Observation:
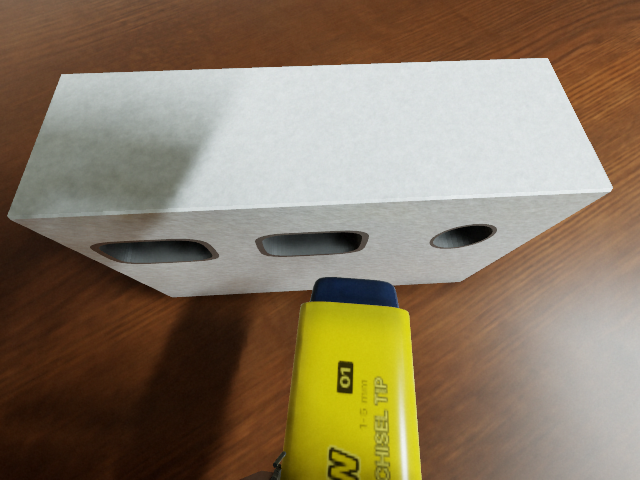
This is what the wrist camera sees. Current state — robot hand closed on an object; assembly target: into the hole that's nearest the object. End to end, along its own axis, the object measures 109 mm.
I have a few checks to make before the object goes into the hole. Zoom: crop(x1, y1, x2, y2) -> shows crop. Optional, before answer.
crop(230, 100, 610, 480)
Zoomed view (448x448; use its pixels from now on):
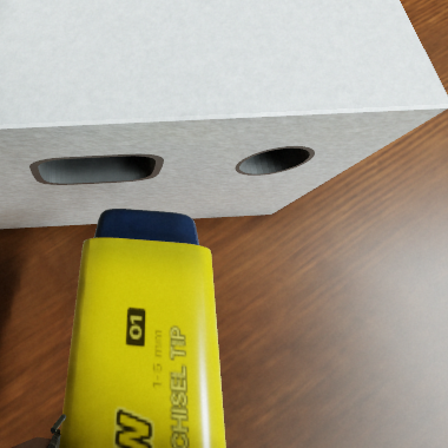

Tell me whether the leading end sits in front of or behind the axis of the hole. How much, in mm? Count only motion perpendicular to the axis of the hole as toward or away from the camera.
in front, 3 mm

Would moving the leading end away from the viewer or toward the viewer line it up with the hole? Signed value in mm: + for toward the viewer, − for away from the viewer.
-3

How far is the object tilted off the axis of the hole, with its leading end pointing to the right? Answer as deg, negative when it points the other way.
7

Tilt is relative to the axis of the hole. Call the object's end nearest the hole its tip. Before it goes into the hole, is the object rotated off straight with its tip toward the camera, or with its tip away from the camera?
It's rotated with its tip away from the camera.

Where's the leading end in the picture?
[145, 217]

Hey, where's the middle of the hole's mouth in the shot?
[97, 170]

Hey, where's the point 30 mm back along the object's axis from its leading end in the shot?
[141, 391]

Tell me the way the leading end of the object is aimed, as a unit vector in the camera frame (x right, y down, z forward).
[0.08, -0.85, 0.52]

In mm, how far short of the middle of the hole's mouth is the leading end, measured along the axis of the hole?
12 mm

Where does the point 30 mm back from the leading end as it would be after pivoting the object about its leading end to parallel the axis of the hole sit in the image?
[163, 389]

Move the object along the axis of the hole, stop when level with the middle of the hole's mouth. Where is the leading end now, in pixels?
[140, 162]
